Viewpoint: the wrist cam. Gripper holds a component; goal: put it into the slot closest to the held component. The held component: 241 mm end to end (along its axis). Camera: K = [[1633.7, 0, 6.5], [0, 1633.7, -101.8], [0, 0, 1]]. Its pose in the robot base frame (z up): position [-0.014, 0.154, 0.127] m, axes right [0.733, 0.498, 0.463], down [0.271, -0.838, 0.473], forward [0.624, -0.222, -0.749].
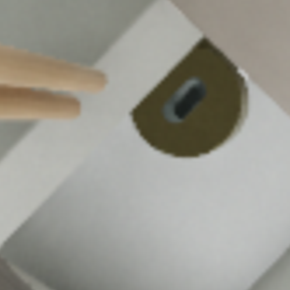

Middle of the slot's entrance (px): x=184, y=100
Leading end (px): x=83, y=94
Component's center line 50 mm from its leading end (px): x=22, y=86
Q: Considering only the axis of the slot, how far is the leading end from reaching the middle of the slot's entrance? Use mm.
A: Unclear from nearly end-on: roughly 114 to 160 mm. A look from the side would help.
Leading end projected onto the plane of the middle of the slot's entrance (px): x=154, y=95
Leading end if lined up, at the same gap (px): x=125, y=102
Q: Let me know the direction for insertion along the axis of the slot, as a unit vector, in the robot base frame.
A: [0.78, -0.22, -0.58]
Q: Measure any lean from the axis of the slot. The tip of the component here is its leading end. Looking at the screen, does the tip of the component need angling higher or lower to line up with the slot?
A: Higher
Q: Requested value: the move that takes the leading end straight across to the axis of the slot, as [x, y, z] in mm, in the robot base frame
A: [5.2, 3.3, 5.7]
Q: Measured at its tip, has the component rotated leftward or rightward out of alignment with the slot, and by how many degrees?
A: Rightward, 3°
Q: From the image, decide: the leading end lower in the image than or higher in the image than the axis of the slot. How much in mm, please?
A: Higher, 1.6 mm
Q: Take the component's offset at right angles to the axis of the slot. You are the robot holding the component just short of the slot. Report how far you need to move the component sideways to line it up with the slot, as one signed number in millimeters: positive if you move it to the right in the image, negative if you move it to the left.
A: +8.3 mm
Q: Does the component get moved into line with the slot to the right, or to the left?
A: right
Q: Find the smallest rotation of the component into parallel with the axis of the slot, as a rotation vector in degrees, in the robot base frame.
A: [0, 3, -1]
